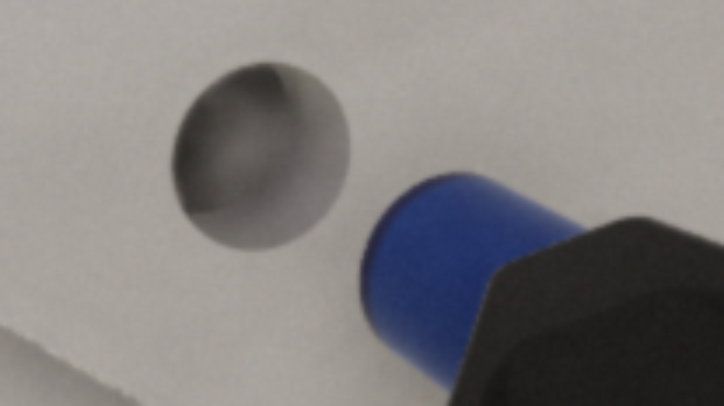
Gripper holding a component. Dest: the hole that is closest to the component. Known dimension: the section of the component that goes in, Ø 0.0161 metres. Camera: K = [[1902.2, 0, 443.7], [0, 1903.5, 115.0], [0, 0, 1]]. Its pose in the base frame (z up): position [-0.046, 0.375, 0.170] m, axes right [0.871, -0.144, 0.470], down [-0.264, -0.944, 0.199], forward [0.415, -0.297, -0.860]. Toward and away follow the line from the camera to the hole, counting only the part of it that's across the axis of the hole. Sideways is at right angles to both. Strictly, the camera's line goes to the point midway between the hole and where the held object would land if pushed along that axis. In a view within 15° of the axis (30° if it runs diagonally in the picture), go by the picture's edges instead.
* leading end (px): (446, 267)
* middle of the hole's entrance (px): (264, 157)
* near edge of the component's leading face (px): (371, 225)
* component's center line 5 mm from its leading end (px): (476, 285)
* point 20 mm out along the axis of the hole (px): (362, 213)
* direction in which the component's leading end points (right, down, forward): [-0.47, -0.22, 0.86]
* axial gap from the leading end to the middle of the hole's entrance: 22 mm
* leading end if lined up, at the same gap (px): (373, 218)
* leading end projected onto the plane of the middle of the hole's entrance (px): (332, 202)

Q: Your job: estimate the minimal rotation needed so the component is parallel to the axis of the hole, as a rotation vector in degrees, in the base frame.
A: [-1, 0, 0]

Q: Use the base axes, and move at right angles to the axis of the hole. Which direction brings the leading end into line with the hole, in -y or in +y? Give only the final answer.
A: +y

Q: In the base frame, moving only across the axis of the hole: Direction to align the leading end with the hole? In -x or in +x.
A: -x

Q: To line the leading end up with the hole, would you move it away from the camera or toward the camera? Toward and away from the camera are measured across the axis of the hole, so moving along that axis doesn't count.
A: toward

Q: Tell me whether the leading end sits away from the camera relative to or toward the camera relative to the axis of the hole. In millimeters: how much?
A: away, 8 mm
